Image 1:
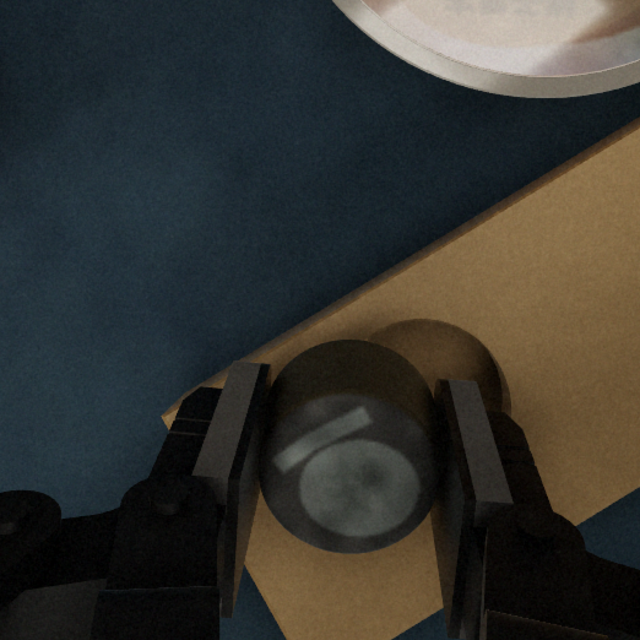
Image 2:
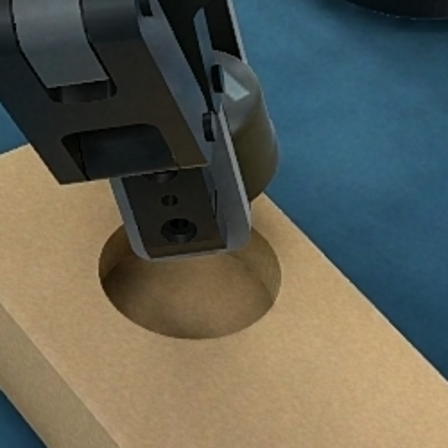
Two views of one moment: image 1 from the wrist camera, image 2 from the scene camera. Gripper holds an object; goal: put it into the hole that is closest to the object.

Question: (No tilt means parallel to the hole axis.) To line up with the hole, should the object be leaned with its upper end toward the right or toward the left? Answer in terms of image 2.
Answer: Its upper end should be leaned toward the right.

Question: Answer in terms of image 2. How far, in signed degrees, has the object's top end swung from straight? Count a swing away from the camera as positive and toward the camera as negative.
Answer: -3°

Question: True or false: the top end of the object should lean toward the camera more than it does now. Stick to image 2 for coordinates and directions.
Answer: False

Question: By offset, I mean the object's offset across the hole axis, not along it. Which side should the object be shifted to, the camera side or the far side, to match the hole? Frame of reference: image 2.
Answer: The camera side, 13.9 mm.

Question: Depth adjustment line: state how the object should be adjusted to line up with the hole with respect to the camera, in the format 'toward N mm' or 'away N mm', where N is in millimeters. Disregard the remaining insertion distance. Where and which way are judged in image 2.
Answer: toward 13.9 mm
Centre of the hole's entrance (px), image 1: [422, 408]
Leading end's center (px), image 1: [350, 418]
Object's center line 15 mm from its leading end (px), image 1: [348, 467]
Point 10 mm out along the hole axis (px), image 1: [426, 420]
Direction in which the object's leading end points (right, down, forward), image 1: [0.04, -0.21, 0.98]
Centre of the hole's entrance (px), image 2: [190, 270]
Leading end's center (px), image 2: [200, 165]
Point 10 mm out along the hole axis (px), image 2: [196, 234]
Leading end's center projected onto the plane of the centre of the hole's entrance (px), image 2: [193, 218]
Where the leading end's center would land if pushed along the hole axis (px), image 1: [351, 400]
